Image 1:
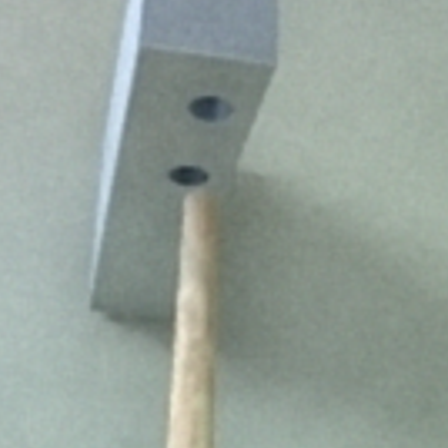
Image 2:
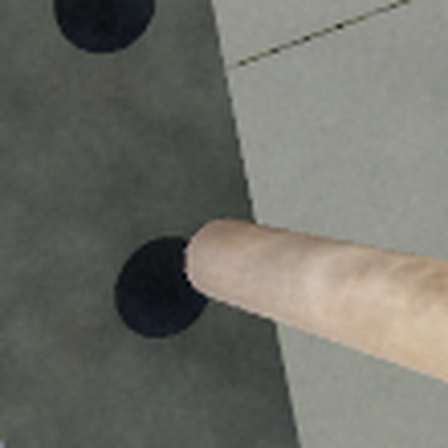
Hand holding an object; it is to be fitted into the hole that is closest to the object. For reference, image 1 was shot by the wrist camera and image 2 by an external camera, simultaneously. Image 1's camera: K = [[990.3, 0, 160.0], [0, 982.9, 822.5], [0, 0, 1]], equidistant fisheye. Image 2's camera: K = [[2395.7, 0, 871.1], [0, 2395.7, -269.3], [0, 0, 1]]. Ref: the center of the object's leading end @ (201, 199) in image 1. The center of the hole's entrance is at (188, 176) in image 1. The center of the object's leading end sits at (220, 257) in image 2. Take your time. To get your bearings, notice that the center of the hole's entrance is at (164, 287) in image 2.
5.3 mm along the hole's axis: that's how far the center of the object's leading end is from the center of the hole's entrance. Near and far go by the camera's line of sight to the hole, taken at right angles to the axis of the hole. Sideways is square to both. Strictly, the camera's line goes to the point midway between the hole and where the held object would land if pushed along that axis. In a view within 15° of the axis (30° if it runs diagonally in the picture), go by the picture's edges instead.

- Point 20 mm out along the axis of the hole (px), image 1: (181, 294)
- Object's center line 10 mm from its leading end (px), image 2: (294, 277)
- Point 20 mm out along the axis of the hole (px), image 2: (319, 373)
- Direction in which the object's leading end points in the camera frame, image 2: [-0.59, 0.08, 0.80]
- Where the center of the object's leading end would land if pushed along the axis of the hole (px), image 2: (182, 238)
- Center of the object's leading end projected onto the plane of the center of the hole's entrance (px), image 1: (202, 169)

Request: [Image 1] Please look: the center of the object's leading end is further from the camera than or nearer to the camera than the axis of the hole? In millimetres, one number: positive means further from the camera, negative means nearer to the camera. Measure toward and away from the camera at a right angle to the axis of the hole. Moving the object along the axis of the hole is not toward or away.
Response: -2.1

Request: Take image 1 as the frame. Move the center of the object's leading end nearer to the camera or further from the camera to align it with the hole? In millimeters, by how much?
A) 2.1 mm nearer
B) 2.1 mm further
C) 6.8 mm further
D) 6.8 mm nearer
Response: B

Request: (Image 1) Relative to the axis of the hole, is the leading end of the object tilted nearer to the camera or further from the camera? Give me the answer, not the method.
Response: Further

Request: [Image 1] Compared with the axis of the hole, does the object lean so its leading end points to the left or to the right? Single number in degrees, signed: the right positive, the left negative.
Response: -0.7

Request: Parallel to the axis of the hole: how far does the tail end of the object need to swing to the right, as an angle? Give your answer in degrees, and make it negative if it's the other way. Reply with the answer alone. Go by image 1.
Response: -0.7
